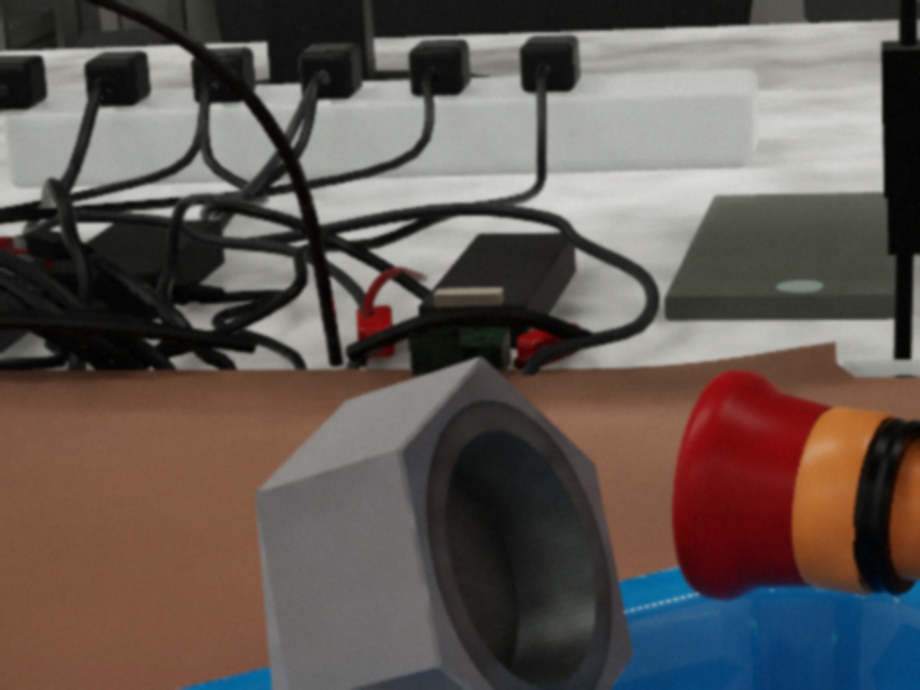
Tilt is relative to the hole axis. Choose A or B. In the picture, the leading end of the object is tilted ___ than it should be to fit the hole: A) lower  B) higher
B
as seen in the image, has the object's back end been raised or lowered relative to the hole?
it's been lowered.
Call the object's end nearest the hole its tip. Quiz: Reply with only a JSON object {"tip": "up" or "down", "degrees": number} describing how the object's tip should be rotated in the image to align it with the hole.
{"tip": "down", "degrees": 22}
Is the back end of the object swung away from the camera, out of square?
Yes
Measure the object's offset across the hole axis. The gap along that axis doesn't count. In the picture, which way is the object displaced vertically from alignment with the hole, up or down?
Up
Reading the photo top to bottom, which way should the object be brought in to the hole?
Toward the bottom
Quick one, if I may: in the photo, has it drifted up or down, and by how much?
Up, 3.9 mm
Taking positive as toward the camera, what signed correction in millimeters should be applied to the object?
+21.8 mm
